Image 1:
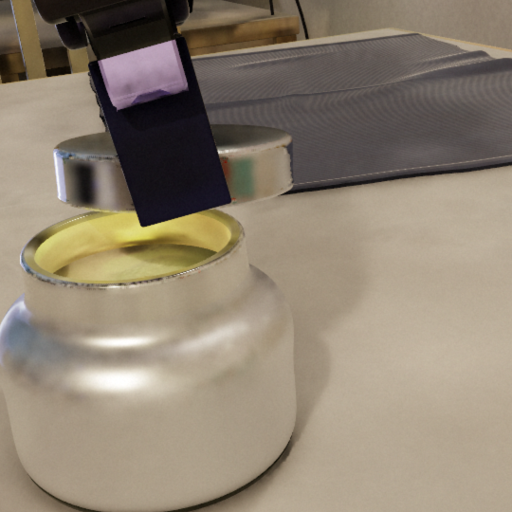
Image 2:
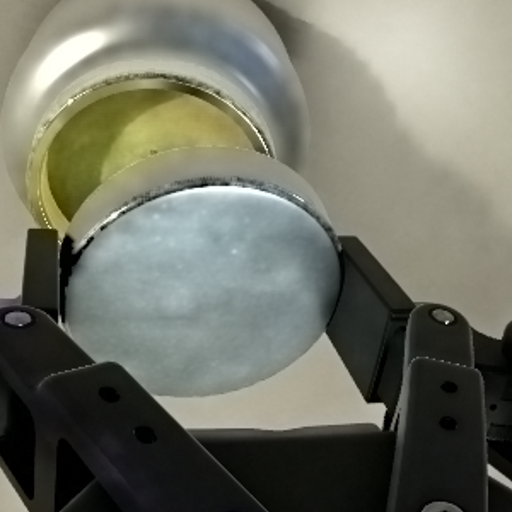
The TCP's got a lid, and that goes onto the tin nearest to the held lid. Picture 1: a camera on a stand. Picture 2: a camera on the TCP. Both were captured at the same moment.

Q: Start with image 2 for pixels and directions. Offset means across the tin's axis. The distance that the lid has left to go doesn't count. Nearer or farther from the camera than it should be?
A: farther
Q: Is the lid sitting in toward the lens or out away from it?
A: out
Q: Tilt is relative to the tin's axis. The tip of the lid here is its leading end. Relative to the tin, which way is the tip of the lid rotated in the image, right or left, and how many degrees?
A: Left, 7 degrees
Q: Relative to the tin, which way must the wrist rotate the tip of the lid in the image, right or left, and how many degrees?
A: Right, 7 degrees
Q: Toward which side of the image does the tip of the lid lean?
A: Left
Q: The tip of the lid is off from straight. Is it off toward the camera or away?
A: toward
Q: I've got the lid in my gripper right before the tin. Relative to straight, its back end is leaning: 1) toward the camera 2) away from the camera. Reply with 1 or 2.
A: 2
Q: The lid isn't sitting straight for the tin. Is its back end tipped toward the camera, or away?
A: Away
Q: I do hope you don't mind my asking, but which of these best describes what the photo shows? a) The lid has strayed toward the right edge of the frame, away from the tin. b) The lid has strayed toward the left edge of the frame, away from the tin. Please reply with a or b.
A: a
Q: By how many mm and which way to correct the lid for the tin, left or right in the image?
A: 11 mm left
